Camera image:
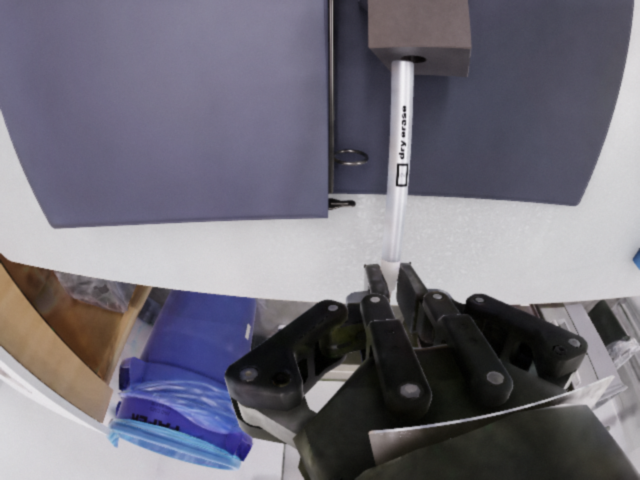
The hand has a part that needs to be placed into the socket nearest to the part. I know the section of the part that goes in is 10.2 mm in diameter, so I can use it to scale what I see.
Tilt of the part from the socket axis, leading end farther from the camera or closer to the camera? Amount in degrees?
Closer, 7°
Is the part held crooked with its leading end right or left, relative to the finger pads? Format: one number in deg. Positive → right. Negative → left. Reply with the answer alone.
1
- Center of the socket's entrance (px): (413, 59)
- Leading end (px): (402, 61)
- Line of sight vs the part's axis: 80°
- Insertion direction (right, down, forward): [0.01, -0.95, -0.30]
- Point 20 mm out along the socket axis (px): (413, 99)
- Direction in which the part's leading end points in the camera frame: [0.00, -0.91, -0.41]
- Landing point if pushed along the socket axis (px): (402, 57)
